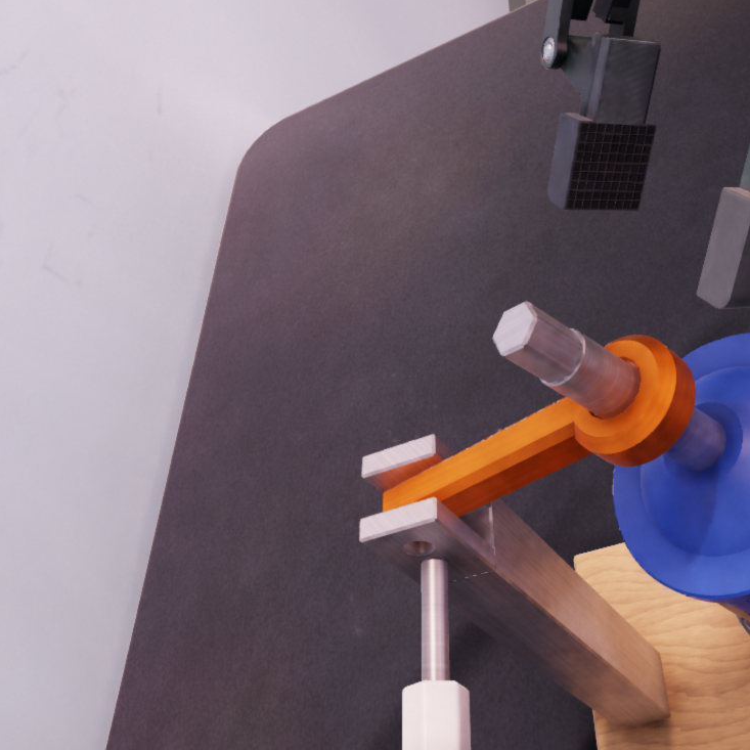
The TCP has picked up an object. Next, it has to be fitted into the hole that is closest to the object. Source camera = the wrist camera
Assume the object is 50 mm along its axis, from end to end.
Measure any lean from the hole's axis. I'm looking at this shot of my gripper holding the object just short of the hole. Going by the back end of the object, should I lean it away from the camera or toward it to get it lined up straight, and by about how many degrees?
Toward the camera, 4°
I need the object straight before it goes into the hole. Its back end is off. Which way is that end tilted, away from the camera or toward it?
Away from the camera.
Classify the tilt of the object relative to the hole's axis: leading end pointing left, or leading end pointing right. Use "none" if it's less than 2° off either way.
none
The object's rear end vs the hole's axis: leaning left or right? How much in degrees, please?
0°
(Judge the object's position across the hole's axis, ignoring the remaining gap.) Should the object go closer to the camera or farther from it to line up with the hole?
Closer
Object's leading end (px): [434, 560]
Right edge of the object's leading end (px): [447, 560]
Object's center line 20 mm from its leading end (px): [435, 648]
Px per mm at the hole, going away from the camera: 2.0
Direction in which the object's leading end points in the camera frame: [-0.03, -0.82, 0.58]
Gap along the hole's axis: 1.1 mm
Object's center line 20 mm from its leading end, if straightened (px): [435, 646]
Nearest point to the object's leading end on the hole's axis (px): [418, 552]
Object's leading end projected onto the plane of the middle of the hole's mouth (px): [434, 555]
